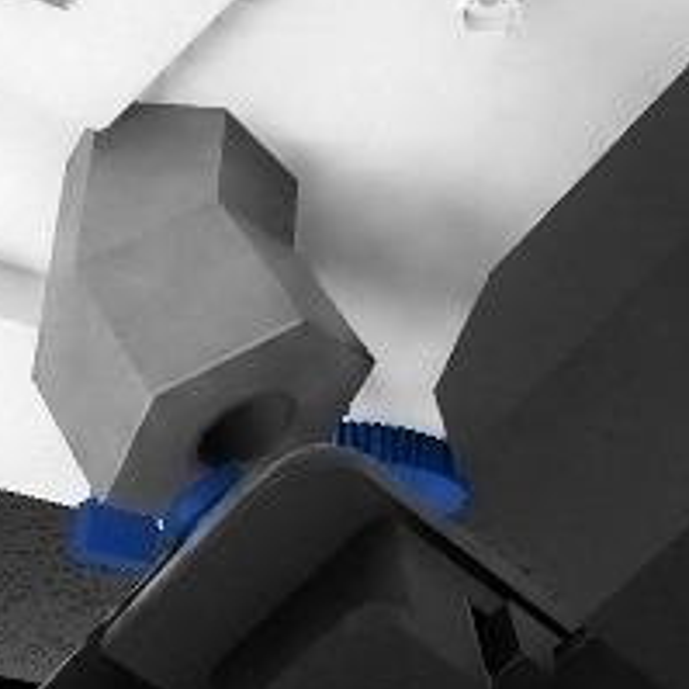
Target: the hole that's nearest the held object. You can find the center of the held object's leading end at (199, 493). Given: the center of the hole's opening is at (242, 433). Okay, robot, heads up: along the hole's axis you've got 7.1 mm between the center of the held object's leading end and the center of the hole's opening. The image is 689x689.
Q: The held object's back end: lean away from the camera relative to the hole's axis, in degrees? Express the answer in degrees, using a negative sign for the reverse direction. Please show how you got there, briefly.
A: If it were straight, the held object would be seen about 63° from end-on
It's seen about 78° from end-on
Its back end leans 78 - 63 = 15° away from the camera, so its leading end points towards the camera
Final answer: 15
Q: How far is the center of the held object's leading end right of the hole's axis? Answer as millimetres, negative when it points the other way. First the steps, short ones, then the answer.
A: Leading end at (199, 493), hole at (242, 433)
Gap along the axis ≈ 7.1 mm
Pushed straight in, it lands at (177, 456)
Its miss has a component of 67.0 px left
Scale that way ≈ 6.74 px/mm
Offset = 67.0 / 6.74 = 9.9 mm
Final answer: -9.9
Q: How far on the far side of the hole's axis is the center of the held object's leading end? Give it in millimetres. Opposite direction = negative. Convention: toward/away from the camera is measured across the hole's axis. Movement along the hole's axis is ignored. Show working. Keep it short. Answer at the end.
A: Leading end at (199, 493), hole at (242, 433)
Gap along the axis ≈ 7.1 mm
Pushed straight in, it lands at (177, 456)
Its miss has a component of 14.8 px towards the camera
Scale that way ≈ 3.26 px/mm
Offset = 14.8 / 3.26 = 4.5 mm
Final answer: -4.5
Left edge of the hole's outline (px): (198, 460)
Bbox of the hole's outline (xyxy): [196, 397, 287, 467]
